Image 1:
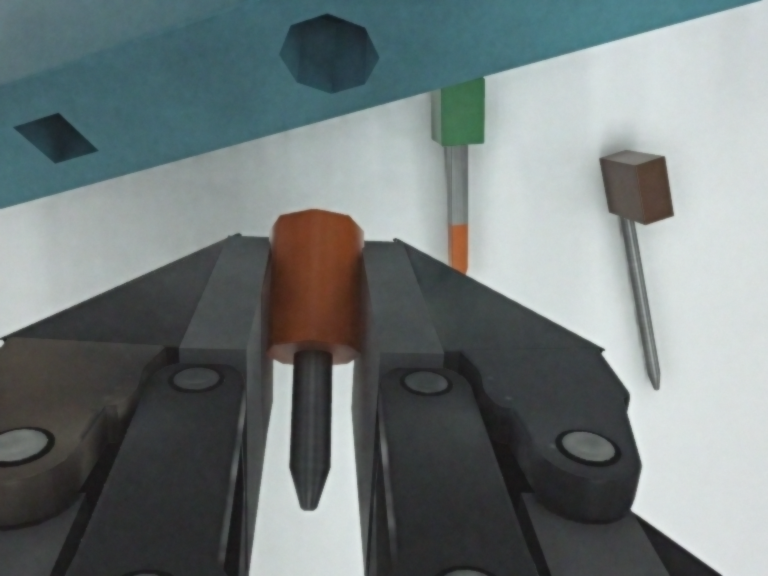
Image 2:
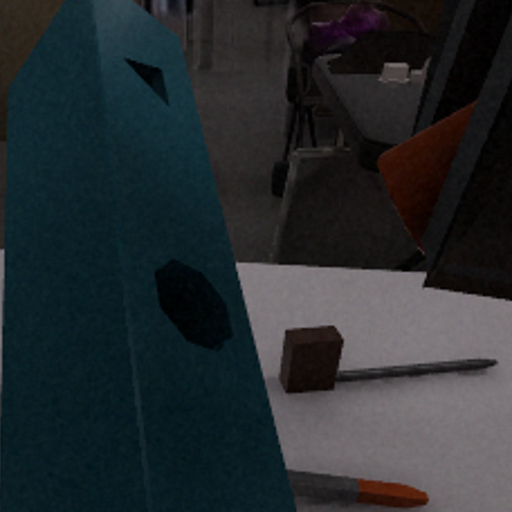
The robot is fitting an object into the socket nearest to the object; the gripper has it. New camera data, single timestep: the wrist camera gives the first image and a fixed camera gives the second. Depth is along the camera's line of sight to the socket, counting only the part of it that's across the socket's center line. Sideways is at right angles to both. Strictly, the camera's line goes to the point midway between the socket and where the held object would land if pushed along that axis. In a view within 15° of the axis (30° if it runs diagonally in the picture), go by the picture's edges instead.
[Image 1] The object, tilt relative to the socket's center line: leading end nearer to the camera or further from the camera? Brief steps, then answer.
If it were straight, the object would be seen about 54° from end-on
It's seen about 64° from end-on
Its tail end leans 64 - 54 = 10° further from the camera, so its leading end points nearer to the camera
Answer: nearer

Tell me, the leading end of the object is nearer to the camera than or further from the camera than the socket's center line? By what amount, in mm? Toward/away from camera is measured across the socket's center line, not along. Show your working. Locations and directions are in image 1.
Image 1: leading end at (316, 229), socket at (329, 56)
Image 2: leading end at (400, 205), socket at (194, 304)
Let g be the gap along the axis, d the offset away from image 1's camera, and s the offset to the right in image 1
s ≈ 0.2 mm
In image 1 it looks 22.7 mm out along the axis: 0.65 g + 0.76 d = 22.7
In image 2 it looks 5.0 mm across the axis (down is positive): 0.94 d - 0.34 s = 5.0
Solving: g = 28.6 mm, d = 5.4 mm
Answer: further, 5.4 mm

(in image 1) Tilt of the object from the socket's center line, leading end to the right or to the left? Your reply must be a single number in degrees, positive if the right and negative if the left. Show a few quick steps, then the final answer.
Leading end at (316, 229)
30 mm back along its center line: (310, 450)
If it were straight, that would be at (300, 440)
The difference has a component of 11.2 px to the right
At about 8.45 px/mm, that's 11.2 / 8.45 = 1.3 mm
Its tail end leans asin(1.3 / 30) = 2° that way, so its leading end points to the left
Answer: -2

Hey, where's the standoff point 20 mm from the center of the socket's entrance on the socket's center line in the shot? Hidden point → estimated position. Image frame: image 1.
(321, 155)

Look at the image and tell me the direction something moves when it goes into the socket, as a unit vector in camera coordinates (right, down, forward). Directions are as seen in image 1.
[0.01, -0.86, 0.52]

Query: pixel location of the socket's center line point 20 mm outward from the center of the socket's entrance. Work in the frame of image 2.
(309, 219)

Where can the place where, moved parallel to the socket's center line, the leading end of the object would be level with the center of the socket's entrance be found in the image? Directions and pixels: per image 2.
(221, 327)

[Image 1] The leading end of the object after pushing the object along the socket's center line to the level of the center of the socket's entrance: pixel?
(328, 82)
